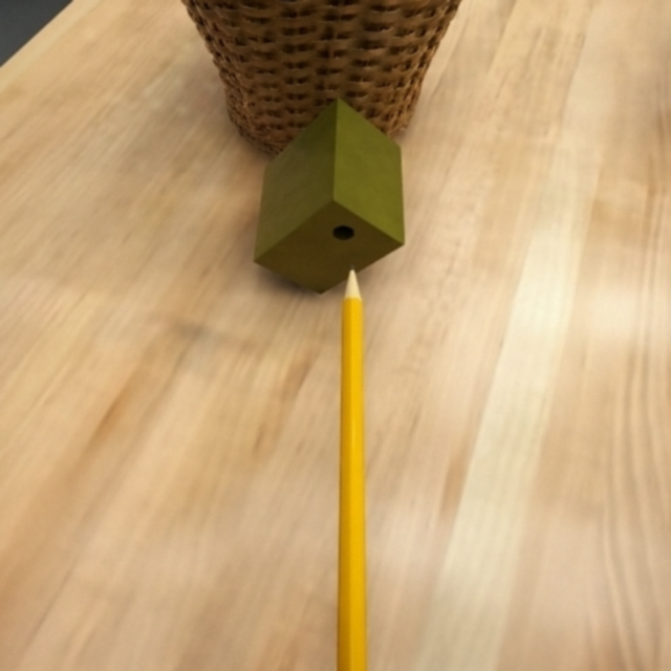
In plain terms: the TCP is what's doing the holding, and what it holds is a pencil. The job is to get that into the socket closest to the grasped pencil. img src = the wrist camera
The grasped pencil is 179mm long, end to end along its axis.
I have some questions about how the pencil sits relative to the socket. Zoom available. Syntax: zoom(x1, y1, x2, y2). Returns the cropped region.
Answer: zoom(280, 140, 490, 350)
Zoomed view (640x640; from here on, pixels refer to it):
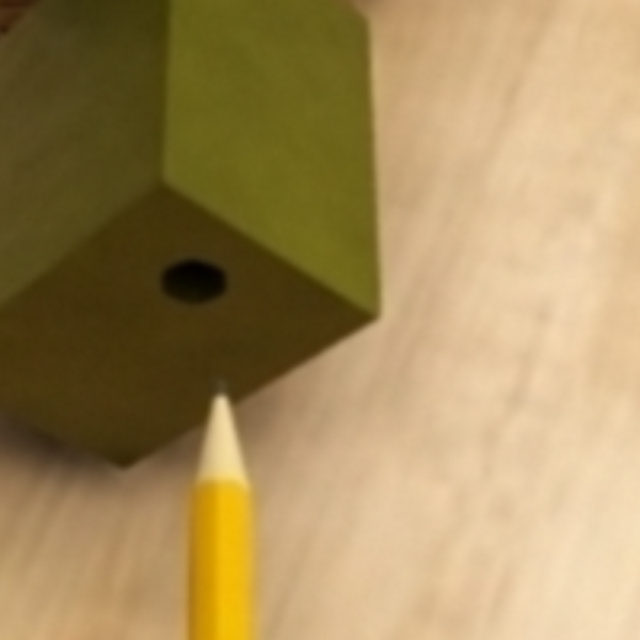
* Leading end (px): [220, 381]
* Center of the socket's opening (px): [193, 282]
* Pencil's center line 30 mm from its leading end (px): [220, 581]
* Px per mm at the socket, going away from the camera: 4.8
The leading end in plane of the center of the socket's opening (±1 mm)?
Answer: No
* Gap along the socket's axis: 20.6 mm
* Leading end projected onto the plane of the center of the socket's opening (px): [222, 250]
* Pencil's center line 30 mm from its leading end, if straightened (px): [216, 596]
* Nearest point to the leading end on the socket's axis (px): [190, 410]
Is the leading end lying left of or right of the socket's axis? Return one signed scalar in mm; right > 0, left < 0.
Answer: 3.8
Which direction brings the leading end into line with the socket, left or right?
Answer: Left
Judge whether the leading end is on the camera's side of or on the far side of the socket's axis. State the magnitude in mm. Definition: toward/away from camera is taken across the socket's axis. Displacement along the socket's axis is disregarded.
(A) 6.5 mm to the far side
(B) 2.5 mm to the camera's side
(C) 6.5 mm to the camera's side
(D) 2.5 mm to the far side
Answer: C
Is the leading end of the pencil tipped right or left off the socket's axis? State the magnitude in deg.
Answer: Left, 0.6°
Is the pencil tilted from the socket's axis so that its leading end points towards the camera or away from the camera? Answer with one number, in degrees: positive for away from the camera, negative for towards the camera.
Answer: 6.2
